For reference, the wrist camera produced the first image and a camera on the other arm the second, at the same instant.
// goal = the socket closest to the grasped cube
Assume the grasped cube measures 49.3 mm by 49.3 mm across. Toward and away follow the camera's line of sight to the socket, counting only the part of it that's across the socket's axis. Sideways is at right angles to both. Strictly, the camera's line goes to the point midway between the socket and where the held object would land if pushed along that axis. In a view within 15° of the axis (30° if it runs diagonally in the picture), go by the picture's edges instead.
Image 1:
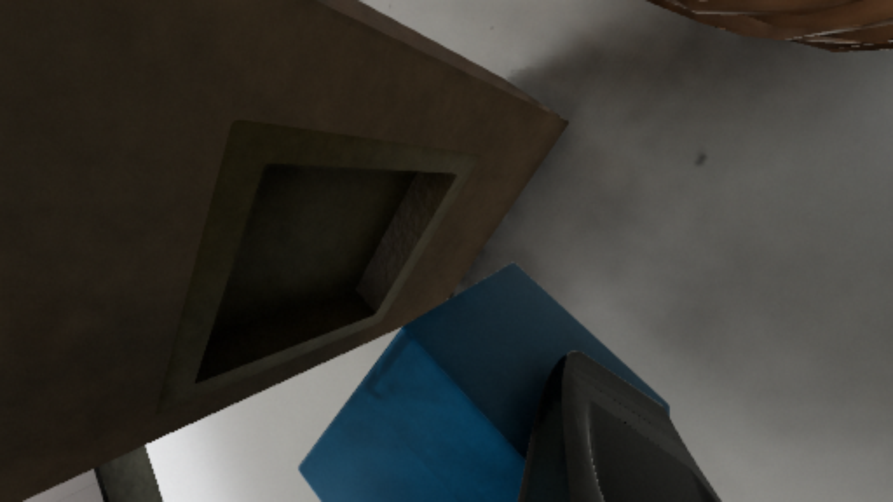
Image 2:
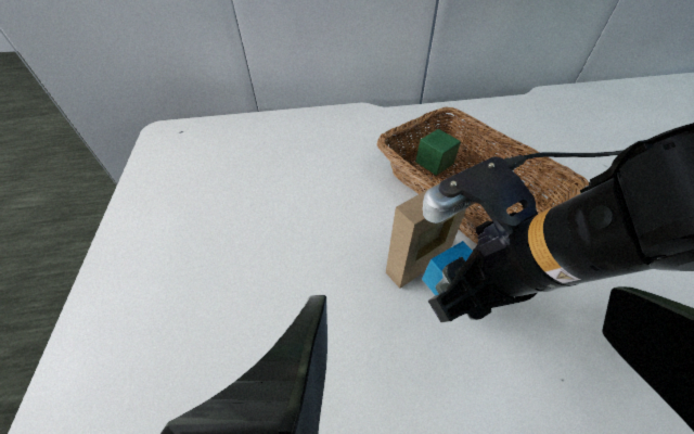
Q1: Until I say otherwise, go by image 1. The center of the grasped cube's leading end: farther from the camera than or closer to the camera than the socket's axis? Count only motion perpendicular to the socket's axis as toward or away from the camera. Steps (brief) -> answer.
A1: Image 1: leading end at [415, 354], socket at [340, 267]
Image 2: leading end at [441, 260], socket at [434, 239]
Let g be the gap along the axis, d the offset away from image 1's camera, and s the offset to the right in image 1
s ≈ -0.6 mm
In image 1 it looks 27.0 mm out along the axis: 0.87 g + 0.49 d = 27.0
In image 2 it looks 12.7 mm across the axis (down is positive): 0.98 d - 0.22 s = 12.7
Solving: g = 23.8 mm, d = 12.8 mm
Answer: Farther

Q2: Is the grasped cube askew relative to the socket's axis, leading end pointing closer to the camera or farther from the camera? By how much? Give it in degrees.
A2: Closer, 5 degrees
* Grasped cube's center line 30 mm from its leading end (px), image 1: [507, 455]
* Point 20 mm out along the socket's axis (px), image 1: [396, 328]
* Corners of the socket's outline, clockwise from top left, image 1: [265, 162], [458, 173], [375, 314], [194, 384]
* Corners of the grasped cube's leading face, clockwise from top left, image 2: [430, 259], [463, 240], [451, 261], [421, 279]
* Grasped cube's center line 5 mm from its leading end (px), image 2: [444, 263]
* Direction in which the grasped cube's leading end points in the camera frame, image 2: [-0.52, -0.69, 0.50]
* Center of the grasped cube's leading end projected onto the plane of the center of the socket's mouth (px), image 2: [427, 247]
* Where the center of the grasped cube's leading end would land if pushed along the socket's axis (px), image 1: [355, 287]
